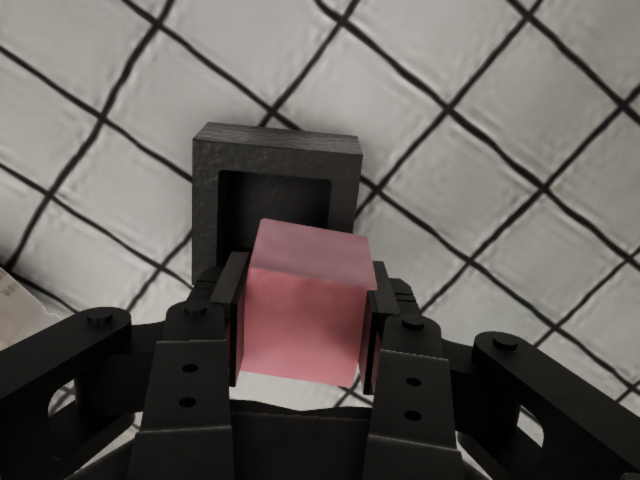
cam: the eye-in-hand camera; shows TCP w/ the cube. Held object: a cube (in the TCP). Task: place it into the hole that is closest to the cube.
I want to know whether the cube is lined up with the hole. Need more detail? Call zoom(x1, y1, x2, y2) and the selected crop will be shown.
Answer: zoom(150, 20, 470, 340)
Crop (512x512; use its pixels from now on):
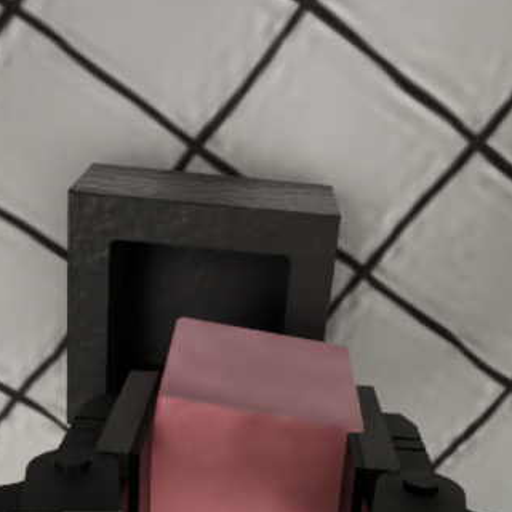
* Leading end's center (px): (249, 403)
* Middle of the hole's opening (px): (195, 329)
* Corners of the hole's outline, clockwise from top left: (109, 238), (291, 255), (274, 412), (105, 398)
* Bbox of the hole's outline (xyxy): [105, 238, 291, 412]
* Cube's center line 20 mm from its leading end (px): (246, 457)
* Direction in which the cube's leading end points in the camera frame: [0.00, -0.42, 0.91]
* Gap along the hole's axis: 13 mm
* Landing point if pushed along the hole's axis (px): (250, 375)
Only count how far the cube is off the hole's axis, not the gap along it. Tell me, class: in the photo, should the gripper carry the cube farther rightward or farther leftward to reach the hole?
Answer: It should carry it farther leftward.
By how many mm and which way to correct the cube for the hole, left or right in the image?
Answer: 12 mm left
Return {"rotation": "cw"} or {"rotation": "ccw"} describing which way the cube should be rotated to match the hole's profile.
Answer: {"rotation": "ccw"}
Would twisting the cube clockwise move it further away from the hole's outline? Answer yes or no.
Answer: Yes
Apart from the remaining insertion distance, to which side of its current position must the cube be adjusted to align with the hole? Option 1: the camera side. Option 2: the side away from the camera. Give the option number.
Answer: 1
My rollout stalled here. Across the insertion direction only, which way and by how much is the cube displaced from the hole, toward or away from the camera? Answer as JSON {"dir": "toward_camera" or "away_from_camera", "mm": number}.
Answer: {"dir": "away_from_camera", "mm": 9}
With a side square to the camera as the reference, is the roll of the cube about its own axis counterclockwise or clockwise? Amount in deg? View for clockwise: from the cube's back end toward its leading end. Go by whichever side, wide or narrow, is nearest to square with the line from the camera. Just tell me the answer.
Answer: 7.7° clockwise
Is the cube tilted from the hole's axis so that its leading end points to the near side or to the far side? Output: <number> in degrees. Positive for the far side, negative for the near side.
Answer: -1.7
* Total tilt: 1.7°
